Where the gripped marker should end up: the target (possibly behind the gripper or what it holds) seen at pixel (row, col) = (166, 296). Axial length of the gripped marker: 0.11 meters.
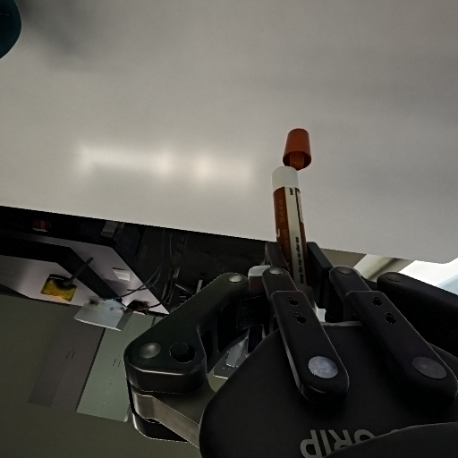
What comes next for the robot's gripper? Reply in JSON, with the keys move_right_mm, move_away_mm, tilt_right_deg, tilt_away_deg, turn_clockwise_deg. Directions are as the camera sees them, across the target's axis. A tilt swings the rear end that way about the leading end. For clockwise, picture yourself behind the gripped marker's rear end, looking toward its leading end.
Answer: {"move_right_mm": 7.7, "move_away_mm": -4.7, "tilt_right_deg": -8, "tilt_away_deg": -1, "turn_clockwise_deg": 0}
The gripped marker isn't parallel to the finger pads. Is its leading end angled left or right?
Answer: right
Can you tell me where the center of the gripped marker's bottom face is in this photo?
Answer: (284, 174)
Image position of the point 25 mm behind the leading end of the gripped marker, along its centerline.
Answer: (287, 204)
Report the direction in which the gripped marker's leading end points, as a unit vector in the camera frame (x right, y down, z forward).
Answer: [0.02, -0.87, 0.50]
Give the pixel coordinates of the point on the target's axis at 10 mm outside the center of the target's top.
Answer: (295, 178)
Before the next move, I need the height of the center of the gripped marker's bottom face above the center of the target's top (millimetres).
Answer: 2.8
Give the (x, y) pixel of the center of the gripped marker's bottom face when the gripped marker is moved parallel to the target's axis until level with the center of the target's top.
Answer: (284, 171)
